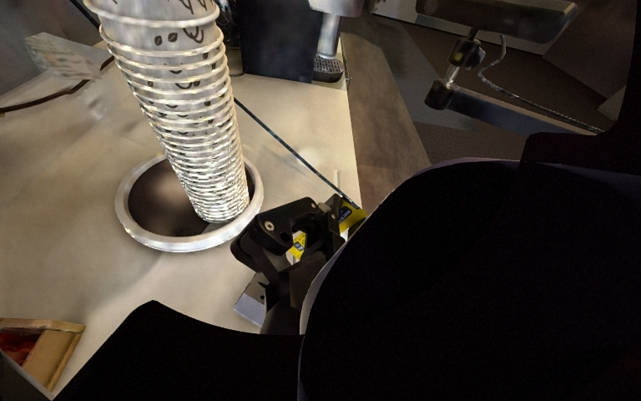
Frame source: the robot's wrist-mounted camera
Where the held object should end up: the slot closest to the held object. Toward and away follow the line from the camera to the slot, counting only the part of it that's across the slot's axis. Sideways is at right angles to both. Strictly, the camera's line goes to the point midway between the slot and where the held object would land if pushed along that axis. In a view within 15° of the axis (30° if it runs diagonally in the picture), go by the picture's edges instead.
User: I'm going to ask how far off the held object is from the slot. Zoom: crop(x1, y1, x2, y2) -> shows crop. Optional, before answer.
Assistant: crop(240, 150, 400, 310)
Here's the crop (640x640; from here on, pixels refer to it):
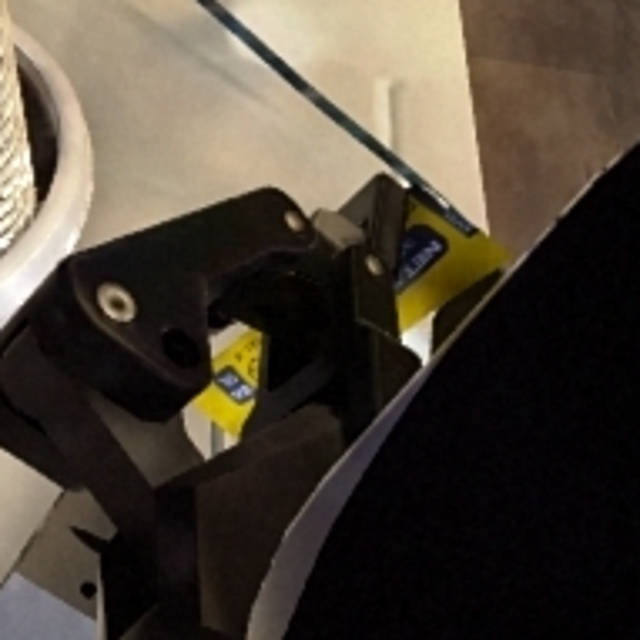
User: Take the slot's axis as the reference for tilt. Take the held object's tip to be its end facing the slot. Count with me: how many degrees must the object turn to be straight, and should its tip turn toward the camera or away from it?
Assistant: 2 degrees, toward the camera.
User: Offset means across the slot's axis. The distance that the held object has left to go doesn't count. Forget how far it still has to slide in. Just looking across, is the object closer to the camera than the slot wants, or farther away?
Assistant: farther away
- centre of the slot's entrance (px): [109, 551]
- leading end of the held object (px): [213, 420]
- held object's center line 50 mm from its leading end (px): [327, 329]
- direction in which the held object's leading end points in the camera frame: [-0.65, 0.59, 0.48]
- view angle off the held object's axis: 47°
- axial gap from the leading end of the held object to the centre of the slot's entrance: 67.8 mm
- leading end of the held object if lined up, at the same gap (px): [211, 424]
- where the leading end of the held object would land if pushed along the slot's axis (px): [111, 546]
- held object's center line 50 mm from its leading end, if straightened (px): [306, 305]
